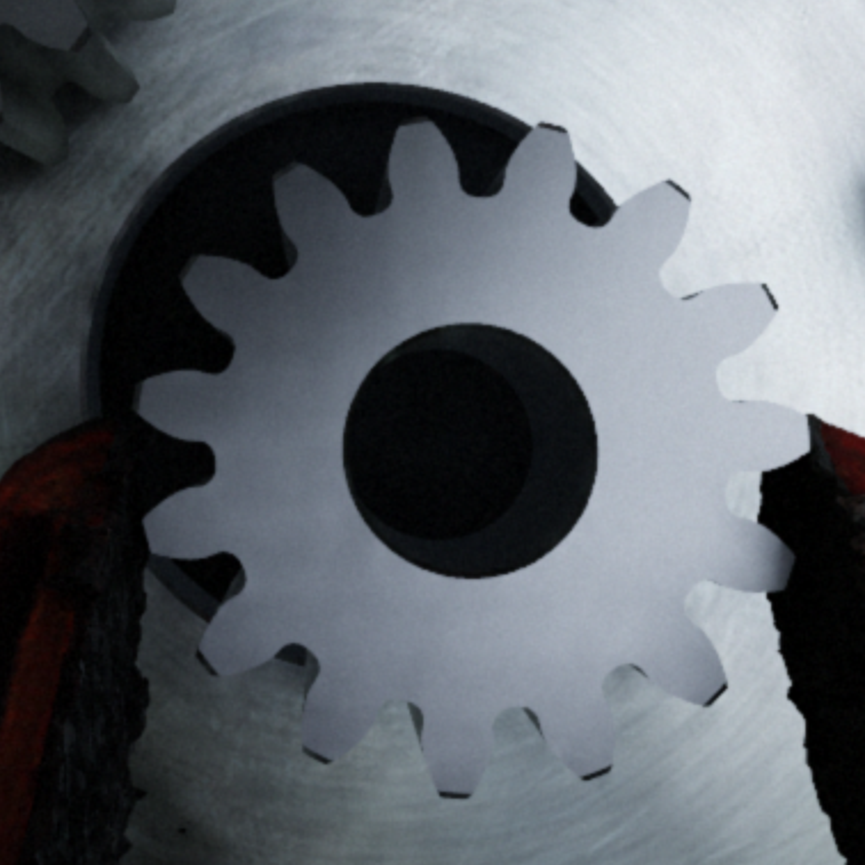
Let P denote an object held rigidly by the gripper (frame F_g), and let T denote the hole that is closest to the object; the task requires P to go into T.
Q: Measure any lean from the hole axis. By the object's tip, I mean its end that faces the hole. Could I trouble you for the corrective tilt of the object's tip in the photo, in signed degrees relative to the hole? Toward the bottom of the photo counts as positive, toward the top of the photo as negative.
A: -4°

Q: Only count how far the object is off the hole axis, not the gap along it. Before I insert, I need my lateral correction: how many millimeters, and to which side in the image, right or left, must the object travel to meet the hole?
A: 4.7 mm, left

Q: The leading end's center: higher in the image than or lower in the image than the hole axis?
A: lower
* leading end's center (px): [436, 444]
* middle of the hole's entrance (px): [373, 378]
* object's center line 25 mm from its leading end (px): [469, 450]
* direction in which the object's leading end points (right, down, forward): [0.04, 0.08, 1.00]

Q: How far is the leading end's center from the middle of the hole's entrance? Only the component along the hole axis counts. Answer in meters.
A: Hard to tell when looking along the axis: probably 0.0040 to 0.0170 m. A look from the side would settle it.
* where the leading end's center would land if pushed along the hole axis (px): [427, 432]
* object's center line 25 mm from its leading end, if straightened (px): [463, 479]
